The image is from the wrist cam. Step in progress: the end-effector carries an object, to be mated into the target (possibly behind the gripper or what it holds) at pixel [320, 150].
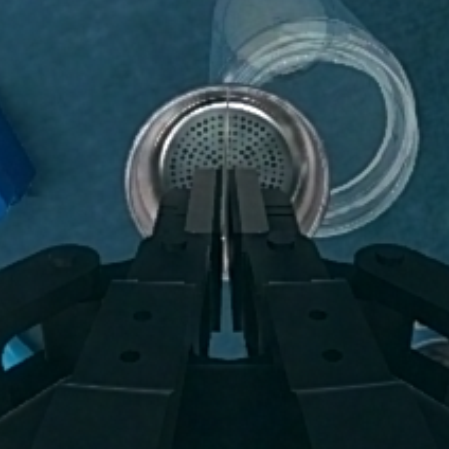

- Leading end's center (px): [227, 170]
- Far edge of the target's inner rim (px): [334, 227]
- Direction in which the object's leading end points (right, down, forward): [-0.02, -0.22, 0.97]
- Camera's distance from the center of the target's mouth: 19.5 cm
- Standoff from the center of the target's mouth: 12 mm
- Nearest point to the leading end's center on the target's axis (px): [327, 167]
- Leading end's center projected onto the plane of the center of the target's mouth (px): [226, 153]

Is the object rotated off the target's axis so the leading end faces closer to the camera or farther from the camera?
Farther

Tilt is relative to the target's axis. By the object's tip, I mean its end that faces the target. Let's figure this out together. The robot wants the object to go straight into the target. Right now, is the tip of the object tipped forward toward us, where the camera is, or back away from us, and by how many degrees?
Back away from us, 8 degrees.
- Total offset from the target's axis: 27 mm
